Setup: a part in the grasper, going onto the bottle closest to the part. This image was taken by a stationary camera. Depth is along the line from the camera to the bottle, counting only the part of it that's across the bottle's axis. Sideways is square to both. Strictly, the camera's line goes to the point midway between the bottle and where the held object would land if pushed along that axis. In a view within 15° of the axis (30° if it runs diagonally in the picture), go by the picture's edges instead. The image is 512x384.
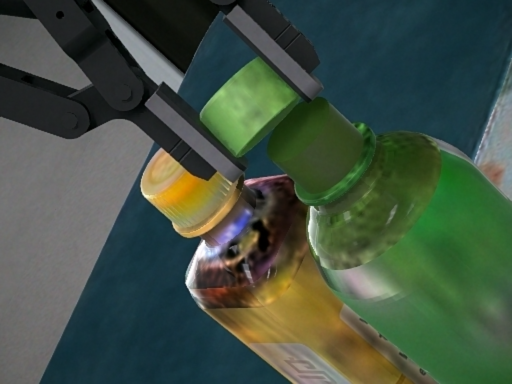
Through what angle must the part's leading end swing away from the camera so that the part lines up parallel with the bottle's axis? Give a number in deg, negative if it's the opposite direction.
33
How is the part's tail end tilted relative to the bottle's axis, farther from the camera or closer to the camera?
Farther
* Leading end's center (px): (269, 126)
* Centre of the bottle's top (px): (297, 129)
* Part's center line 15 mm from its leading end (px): (236, 92)
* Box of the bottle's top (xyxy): [267, 96, 329, 162]
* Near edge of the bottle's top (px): (312, 142)
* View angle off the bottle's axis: 62°
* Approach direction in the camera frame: [0.66, 0.58, 0.48]
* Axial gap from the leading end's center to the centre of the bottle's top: 8 mm
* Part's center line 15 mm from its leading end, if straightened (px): (238, 97)
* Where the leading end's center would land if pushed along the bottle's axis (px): (286, 142)
